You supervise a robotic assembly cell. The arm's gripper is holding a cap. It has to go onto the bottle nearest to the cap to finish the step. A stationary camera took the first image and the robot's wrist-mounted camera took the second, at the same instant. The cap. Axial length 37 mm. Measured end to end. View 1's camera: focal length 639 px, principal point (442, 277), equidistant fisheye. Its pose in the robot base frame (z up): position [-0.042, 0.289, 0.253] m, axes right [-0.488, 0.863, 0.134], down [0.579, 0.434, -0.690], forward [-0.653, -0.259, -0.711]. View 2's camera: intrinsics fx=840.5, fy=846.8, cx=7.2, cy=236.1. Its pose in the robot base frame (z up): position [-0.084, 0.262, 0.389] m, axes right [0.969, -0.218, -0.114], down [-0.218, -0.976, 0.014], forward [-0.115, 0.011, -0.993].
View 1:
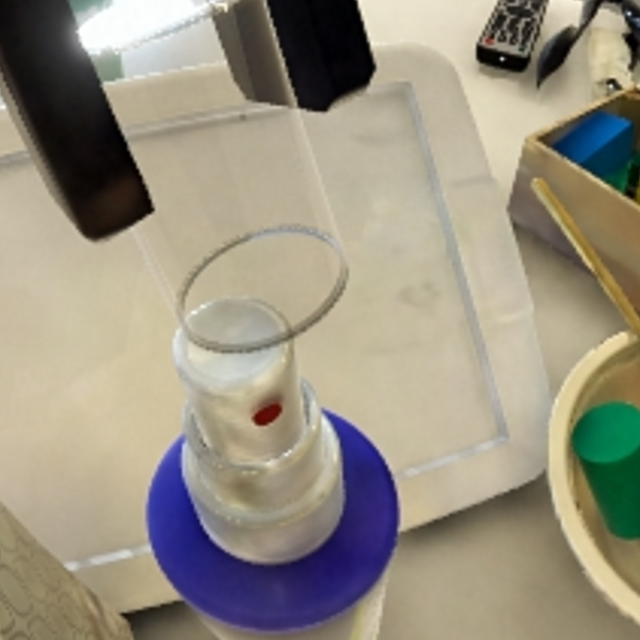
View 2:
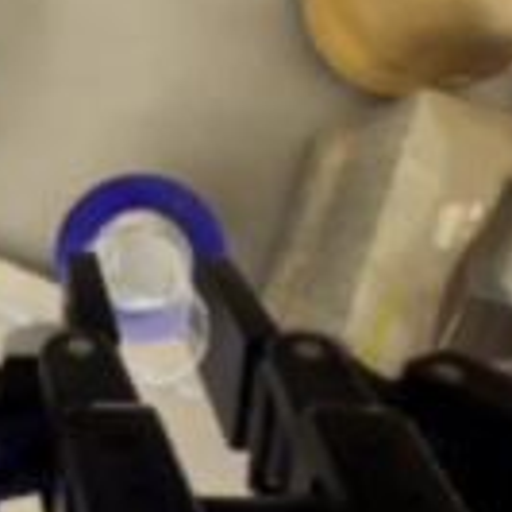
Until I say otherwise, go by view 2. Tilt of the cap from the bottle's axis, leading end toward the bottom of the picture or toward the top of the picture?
up

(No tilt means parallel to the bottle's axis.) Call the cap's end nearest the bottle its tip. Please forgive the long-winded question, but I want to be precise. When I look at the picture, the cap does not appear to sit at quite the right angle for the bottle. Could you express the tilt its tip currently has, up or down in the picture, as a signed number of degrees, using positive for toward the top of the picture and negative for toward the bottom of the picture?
+14°

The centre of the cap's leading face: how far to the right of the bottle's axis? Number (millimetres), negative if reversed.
-6

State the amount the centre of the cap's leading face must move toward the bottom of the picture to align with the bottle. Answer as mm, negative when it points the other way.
-1

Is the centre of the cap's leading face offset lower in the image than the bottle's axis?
yes
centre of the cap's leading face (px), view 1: (260, 285)
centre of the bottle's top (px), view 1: (232, 339)
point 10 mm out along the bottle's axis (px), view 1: (222, 286)
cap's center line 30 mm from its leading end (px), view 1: (176, 69)
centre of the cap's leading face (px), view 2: (125, 275)
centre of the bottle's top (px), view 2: (150, 269)
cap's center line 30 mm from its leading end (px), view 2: (148, 321)
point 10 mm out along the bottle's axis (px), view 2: (153, 271)
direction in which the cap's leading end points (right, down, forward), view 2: [-0.02, -0.25, 0.97]
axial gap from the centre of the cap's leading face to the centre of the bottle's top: 5 mm
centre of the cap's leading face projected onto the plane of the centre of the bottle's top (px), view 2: (124, 274)
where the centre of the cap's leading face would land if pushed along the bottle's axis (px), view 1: (263, 311)

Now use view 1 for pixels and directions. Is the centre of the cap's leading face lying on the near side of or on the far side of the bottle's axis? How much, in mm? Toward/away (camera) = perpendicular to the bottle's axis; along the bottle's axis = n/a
far side, 4 mm

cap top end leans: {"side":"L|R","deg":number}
{"side":"L","deg":13}

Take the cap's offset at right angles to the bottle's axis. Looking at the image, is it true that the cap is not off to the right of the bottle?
No

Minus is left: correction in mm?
-5 mm
